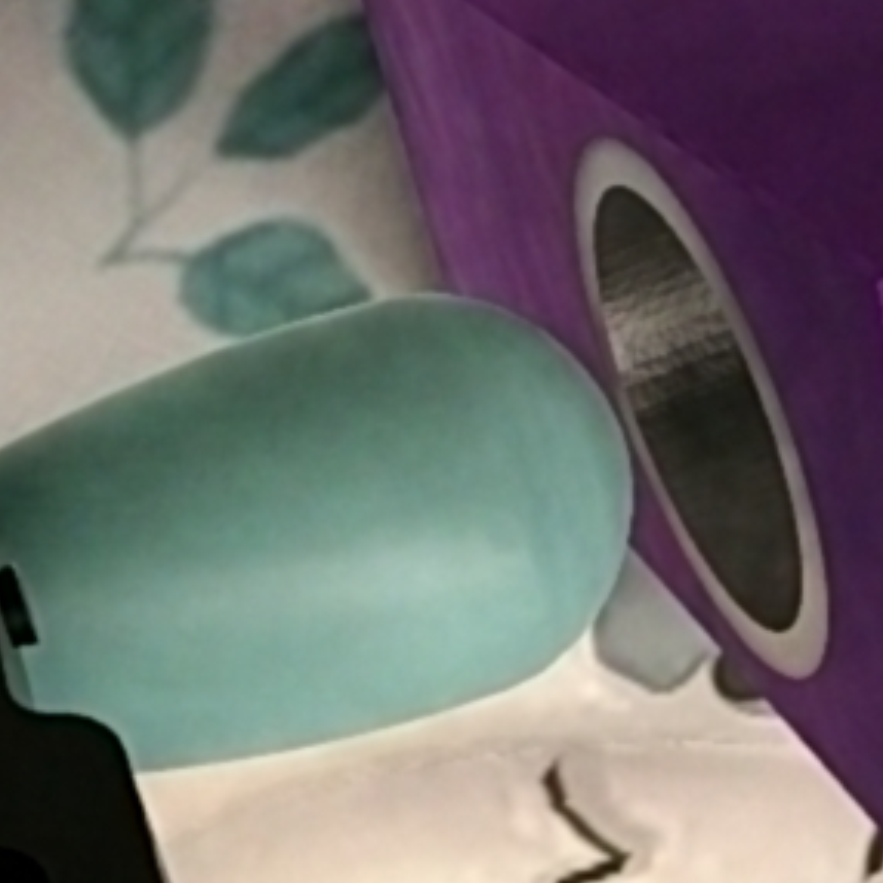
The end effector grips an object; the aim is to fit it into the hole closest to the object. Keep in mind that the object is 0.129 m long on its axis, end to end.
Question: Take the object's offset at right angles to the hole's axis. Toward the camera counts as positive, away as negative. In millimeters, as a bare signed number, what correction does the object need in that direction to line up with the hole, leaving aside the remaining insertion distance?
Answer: -2.1
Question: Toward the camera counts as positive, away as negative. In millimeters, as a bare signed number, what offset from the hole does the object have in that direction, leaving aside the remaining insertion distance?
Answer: 2.1
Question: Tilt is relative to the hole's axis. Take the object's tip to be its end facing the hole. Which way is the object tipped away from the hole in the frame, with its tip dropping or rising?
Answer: dropping
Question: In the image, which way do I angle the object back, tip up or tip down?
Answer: Tip up
